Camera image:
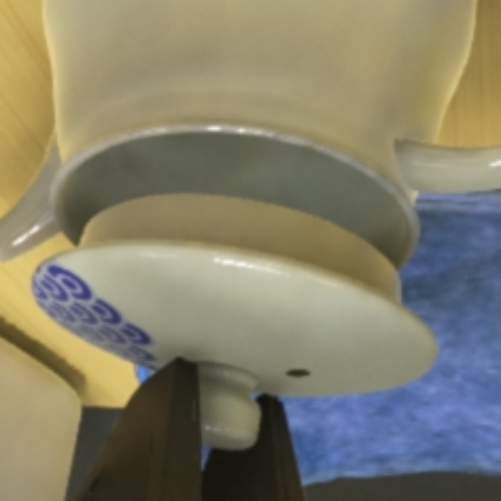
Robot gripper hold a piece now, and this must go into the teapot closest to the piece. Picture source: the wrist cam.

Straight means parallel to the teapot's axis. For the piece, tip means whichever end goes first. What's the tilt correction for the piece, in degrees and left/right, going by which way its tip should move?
3° left

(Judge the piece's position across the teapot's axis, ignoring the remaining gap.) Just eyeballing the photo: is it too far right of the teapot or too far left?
It's too far right.

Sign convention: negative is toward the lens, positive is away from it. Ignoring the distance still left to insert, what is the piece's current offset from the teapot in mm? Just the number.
-2

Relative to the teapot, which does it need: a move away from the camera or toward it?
away

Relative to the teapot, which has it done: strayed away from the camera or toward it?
toward

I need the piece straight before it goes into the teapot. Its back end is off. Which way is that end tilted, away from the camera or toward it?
Away from the camera.

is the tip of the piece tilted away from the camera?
no

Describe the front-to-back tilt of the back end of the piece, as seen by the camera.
Leaning away from the camera
